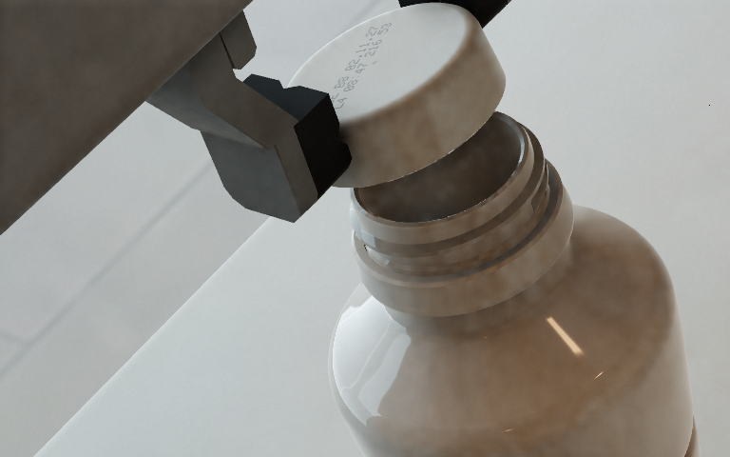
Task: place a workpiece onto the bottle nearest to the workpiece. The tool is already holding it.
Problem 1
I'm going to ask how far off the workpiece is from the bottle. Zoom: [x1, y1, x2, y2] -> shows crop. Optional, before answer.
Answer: [250, 0, 660, 410]
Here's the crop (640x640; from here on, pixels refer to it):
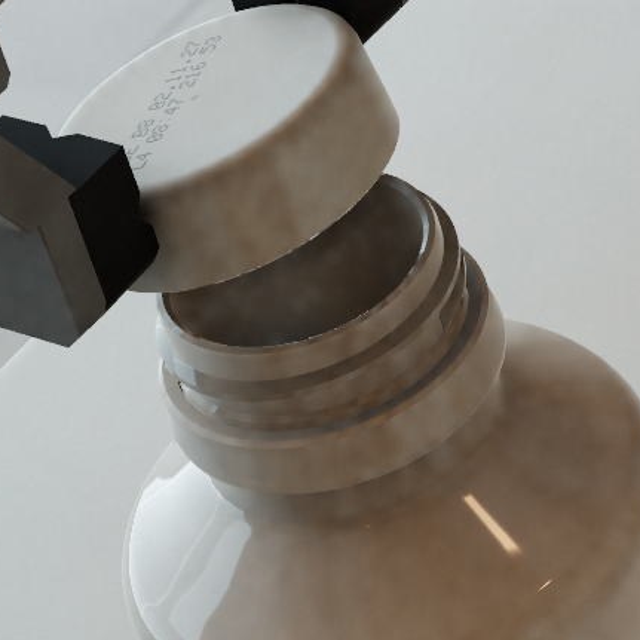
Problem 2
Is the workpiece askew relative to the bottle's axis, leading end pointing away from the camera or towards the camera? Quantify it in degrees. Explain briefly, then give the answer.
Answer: If it were straight, the workpiece would be seen about 56° from end-on
It's seen about 63° from end-on
Its rear end leans 63 - 56 = 7° away from the camera, so its leading end points towards the camera
Answer: towards, 7°
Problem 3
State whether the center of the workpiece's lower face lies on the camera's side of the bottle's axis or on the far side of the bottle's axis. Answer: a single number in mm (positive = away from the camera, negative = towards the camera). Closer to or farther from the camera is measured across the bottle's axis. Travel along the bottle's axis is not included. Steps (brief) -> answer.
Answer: Leading end at (243, 189), bottle at (293, 256)
Gap along the axis ≈ 6.1 mm
Pushed straight on, it lands at (259, 230)
Its miss has a component of 36.1 px away from the camera
Scale that way ≈ 5.04 px/mm
Offset = 36.1 / 5.04 = 7.2 mm
Answer: 7.2
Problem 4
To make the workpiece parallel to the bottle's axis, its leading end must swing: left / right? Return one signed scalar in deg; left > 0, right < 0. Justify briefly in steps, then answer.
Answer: Leading end at (243, 189)
10 mm back along its center line: (206, 117)
If it were straight, that would be at (217, 118)
The difference has a component of 9.9 px left
At about 8.99 px/mm, that's 9.9 / 8.99 = 1.1 mm
Its rear end leans asin(1.1 / 10) = 6° that way, so its leading end points right
Answer: 6
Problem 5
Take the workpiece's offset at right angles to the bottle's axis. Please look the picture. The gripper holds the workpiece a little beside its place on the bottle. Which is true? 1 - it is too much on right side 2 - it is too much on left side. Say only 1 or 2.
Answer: 2
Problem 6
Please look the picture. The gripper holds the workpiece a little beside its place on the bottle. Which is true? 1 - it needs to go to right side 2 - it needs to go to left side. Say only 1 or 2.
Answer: 1
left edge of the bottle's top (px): (154, 308)
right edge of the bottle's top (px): (433, 204)
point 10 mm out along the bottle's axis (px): (268, 186)
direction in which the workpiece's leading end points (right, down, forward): [0.42, 0.77, 0.48]
